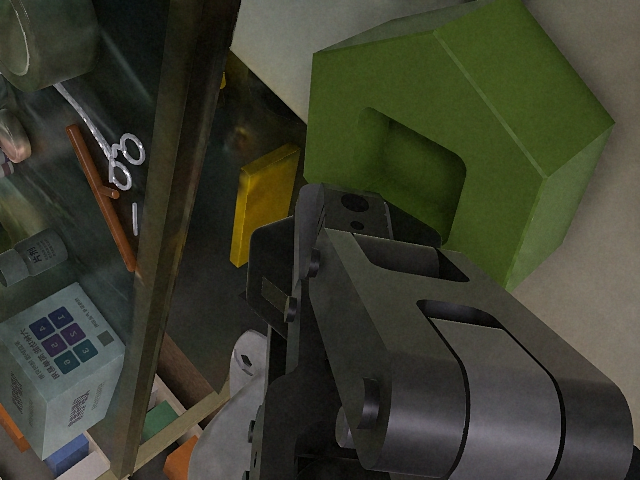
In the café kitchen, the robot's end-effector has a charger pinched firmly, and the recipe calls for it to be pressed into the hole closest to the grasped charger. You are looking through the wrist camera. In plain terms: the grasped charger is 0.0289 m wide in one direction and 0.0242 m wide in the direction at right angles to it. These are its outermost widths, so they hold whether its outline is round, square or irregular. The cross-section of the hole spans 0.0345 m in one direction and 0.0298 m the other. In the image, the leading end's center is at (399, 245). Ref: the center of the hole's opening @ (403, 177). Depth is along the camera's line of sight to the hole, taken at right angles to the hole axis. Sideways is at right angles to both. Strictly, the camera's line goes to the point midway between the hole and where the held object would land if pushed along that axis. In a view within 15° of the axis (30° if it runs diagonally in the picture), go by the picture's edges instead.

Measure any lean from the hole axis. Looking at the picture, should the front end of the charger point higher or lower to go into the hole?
higher
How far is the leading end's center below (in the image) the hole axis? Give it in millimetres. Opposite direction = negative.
14
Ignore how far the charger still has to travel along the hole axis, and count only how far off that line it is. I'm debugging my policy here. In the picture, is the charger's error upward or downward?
Downward
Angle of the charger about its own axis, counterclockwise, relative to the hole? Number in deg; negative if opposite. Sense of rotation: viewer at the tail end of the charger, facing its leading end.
6
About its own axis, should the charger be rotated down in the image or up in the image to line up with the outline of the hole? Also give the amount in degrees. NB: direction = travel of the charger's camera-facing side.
down, 6°
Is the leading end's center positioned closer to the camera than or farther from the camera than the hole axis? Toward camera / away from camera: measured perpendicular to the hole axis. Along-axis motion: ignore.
farther
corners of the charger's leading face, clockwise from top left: (369, 186), (447, 233), (429, 305), (357, 256)
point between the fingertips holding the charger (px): (325, 264)
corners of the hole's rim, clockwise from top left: (360, 101), (470, 161), (444, 251), (348, 190)
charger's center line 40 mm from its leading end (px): (284, 295)
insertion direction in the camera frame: [0.68, -0.45, 0.57]
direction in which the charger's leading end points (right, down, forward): [0.74, -0.29, 0.61]
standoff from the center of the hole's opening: 7 mm
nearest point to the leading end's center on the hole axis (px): (387, 188)
